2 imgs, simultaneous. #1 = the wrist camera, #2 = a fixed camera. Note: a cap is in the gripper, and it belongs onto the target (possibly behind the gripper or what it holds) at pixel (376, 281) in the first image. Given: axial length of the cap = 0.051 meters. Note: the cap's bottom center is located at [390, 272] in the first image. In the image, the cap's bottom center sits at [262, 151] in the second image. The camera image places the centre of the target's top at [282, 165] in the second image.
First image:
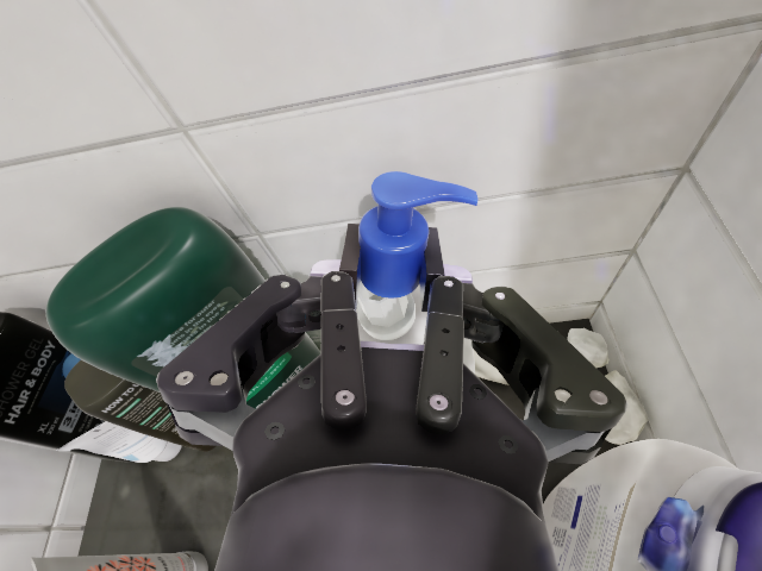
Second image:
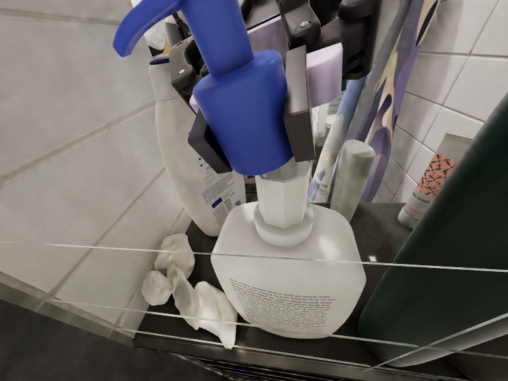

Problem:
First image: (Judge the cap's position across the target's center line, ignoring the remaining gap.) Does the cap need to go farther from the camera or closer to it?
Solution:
Farther from the camera, by 2 mm.

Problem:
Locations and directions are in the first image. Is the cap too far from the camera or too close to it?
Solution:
Too close to the camera, by 2 mm.
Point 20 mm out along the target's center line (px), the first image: [368, 259]
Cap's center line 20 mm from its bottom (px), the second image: [246, 105]

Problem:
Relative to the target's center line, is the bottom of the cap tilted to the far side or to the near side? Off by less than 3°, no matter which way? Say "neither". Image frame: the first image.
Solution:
Near side
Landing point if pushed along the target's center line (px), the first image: [392, 280]
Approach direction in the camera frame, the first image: [0.17, 0.48, 0.86]
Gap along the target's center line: 7 mm
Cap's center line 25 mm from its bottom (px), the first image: [393, 235]

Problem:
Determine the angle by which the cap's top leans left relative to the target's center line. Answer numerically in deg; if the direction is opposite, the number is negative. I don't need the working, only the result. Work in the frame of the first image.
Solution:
-13

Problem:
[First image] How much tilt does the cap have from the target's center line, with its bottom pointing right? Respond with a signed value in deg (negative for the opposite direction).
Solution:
-13
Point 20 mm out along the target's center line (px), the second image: [281, 119]
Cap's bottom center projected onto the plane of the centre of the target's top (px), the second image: [264, 165]
